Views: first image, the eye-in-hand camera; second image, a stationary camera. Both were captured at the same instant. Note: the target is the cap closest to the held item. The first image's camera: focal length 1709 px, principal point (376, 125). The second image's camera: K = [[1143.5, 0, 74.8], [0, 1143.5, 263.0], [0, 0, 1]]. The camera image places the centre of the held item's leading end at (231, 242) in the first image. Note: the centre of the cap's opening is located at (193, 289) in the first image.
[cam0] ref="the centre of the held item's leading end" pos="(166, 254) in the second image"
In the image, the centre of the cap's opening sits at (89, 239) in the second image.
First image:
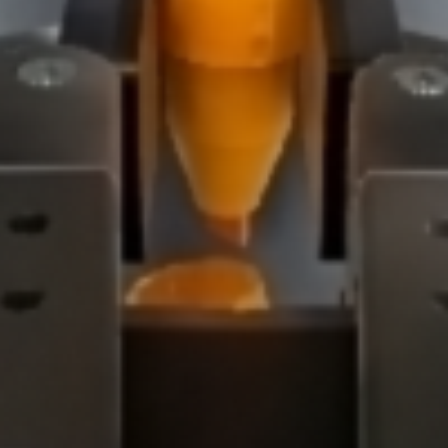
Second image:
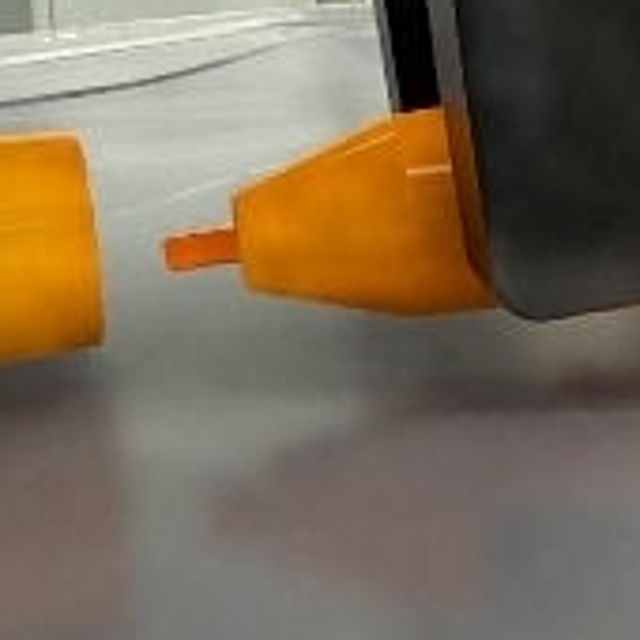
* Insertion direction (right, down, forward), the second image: [-0.99, 0.12, -0.06]
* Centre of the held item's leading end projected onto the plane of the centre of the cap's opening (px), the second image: (97, 263)
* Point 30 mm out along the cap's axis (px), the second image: (481, 190)
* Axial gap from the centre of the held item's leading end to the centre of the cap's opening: 4.9 mm

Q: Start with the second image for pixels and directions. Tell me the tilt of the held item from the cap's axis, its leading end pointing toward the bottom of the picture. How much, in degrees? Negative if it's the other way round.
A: 1.9
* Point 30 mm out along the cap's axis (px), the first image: (144, 52)

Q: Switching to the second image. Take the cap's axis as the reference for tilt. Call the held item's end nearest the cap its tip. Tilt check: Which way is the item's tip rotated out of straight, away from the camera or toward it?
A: The tip is rotated 12.0° away from the camera.

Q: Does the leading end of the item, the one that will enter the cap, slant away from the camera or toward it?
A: away

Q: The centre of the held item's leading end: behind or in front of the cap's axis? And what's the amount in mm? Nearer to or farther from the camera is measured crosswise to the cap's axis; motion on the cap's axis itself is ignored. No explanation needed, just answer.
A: 5.1 mm in front

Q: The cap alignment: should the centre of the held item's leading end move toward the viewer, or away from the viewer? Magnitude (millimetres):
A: 5.1 mm away
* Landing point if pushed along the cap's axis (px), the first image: (238, 279)

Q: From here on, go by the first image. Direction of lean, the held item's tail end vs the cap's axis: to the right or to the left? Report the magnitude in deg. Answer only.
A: 10.8° right

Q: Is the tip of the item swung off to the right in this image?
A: No.
